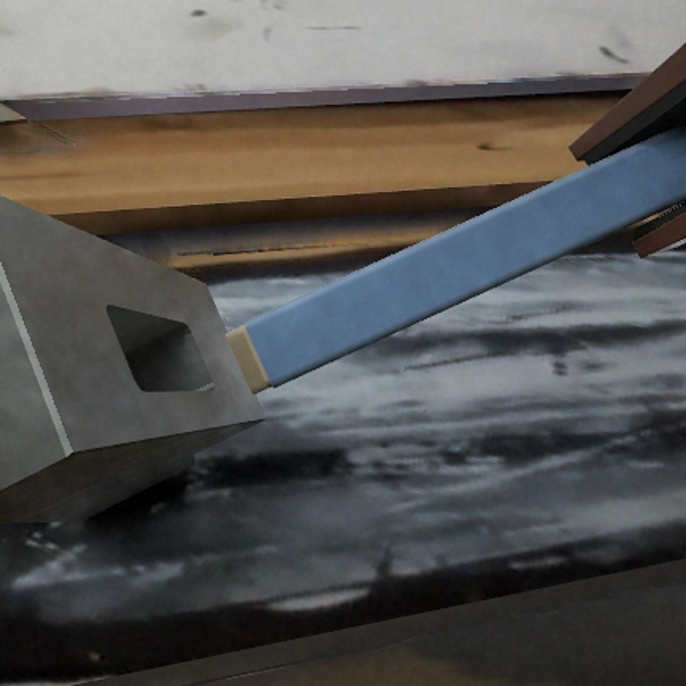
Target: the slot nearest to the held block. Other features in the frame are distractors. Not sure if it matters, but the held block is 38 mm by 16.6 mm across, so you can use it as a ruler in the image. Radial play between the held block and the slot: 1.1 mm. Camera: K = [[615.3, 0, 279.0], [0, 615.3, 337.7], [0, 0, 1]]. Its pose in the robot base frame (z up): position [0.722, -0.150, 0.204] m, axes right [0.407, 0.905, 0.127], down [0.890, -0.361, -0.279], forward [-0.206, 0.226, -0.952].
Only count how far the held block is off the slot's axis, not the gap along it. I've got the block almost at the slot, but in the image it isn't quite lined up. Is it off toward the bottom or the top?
bottom
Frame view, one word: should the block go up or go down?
up
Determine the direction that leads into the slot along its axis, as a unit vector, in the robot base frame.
[0.00, -0.90, -0.43]
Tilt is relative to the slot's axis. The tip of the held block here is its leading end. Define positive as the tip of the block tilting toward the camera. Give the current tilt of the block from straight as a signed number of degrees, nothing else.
13
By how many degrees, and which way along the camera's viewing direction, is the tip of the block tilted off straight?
13° toward the camera
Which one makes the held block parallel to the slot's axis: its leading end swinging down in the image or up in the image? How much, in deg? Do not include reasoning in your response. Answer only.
Down, 3 degrees
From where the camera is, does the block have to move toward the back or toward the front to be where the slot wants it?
front
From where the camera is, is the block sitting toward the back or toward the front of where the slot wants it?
back
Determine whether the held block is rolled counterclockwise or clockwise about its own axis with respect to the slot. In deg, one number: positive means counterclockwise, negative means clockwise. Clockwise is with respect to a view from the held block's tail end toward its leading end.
7
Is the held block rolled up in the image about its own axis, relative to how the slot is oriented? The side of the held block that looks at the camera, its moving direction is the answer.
No
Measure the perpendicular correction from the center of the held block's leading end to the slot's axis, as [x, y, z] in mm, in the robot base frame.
[-5.4, -10.3, 21.9]
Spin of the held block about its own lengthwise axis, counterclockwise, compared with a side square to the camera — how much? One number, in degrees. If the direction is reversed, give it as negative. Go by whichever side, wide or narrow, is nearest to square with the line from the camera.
-2
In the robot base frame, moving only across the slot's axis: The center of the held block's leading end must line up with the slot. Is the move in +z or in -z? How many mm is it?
+z, 21.9 mm
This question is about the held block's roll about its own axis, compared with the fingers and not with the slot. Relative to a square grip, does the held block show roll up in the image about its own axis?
No
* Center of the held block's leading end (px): [242, 365]
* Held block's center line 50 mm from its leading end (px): [420, 284]
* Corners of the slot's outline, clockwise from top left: [102, 303], [187, 323], [216, 390], [139, 392]
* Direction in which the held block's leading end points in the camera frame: [-0.91, 0.41, -0.03]
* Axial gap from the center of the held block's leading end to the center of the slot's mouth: 7.5 mm
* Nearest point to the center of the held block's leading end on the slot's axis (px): [196, 337]
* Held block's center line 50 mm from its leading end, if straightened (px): [423, 274]
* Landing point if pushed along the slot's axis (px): [217, 378]
